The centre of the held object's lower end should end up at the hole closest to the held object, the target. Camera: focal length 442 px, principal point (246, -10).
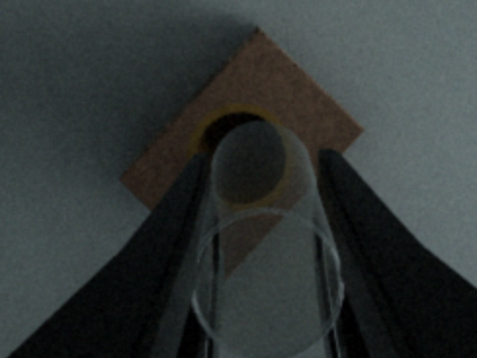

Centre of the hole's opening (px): (240, 157)
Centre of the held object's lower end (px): (261, 170)
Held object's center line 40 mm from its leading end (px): (266, 284)
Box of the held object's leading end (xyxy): [211, 120, 311, 219]
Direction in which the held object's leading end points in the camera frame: [0.02, -0.02, 1.00]
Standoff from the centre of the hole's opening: 0.0145 m
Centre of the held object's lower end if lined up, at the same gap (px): (239, 178)
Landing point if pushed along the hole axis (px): (260, 150)
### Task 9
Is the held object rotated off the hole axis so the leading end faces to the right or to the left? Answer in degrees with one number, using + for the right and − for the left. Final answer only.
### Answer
0
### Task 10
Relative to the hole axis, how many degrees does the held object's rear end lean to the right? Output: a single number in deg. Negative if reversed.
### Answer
0
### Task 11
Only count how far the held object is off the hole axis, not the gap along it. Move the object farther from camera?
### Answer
Yes
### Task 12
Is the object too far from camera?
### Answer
No
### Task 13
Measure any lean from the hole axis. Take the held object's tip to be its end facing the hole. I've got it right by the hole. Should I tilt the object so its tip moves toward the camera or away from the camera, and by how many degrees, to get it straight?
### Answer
Tip away from the camera, 4°
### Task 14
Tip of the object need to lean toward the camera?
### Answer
No
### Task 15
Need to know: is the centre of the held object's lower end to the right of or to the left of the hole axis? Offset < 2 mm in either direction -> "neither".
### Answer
Right
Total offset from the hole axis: 0.0056 m
